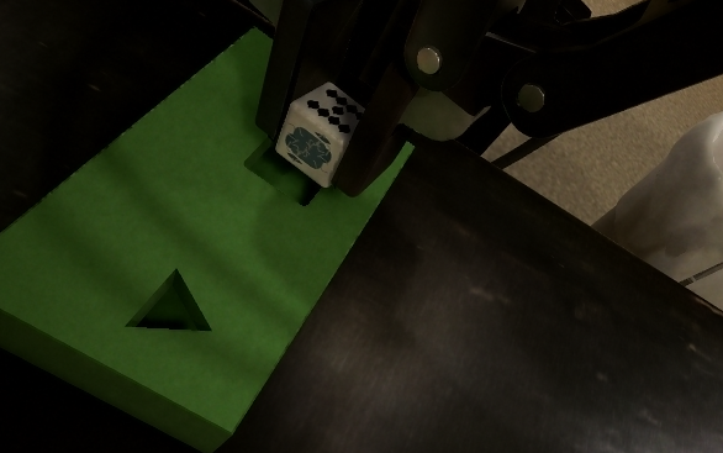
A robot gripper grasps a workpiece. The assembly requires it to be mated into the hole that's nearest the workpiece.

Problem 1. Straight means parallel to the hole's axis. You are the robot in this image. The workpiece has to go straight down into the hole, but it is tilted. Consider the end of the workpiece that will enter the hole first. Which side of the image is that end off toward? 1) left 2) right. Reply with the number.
2

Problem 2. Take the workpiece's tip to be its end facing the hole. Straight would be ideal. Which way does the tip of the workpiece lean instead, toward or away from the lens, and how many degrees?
Toward the lens, 8°

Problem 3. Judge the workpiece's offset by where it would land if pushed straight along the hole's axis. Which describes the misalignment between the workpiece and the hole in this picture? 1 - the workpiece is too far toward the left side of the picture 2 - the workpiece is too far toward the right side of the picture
2

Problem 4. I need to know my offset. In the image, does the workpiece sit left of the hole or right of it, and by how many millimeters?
Right of it, 4.6 mm

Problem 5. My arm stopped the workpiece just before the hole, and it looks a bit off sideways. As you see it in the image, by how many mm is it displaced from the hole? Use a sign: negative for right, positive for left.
-4.6 mm

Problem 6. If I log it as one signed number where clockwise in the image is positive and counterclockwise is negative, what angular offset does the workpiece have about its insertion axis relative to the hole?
9°

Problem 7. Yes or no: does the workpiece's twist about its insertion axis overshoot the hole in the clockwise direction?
Yes
